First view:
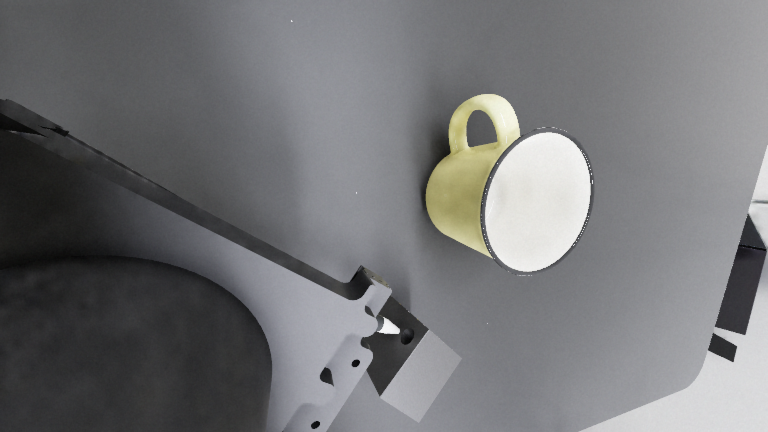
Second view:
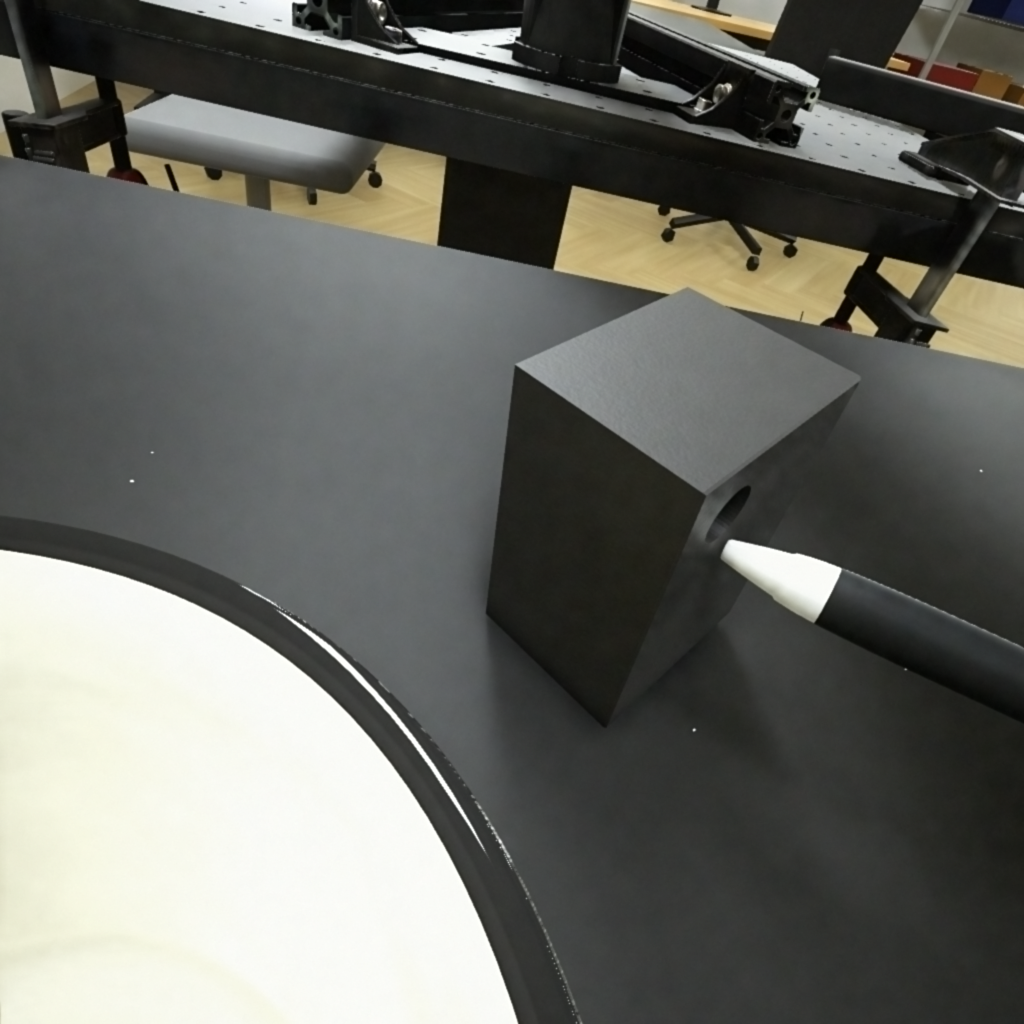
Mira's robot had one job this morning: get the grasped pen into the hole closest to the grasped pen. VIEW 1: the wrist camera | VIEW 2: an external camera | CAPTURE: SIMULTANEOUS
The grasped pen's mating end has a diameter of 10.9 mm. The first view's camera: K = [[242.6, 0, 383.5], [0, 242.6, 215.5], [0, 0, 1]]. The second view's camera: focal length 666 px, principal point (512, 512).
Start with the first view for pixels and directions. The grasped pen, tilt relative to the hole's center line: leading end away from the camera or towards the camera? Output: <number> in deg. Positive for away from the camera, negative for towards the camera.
3
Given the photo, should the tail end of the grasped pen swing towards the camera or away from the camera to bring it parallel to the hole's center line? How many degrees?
away, 3°
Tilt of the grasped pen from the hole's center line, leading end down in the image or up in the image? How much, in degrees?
up, 13°
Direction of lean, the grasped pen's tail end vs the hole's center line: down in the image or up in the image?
down
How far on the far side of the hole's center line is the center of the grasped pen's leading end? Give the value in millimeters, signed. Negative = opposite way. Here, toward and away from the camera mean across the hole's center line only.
9
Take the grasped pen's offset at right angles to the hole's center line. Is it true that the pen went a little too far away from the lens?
Yes
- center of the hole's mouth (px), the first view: (407, 336)
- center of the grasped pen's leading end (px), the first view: (398, 331)
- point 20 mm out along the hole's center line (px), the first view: (389, 321)
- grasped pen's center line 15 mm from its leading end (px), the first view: (382, 325)
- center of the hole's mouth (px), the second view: (728, 515)
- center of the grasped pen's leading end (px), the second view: (724, 548)
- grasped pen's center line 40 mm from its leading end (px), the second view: (966, 659)
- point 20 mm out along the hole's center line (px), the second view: (835, 588)
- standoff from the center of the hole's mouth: 1 mm
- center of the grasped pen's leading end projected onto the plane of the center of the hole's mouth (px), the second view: (718, 544)
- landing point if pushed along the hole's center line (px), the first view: (399, 332)
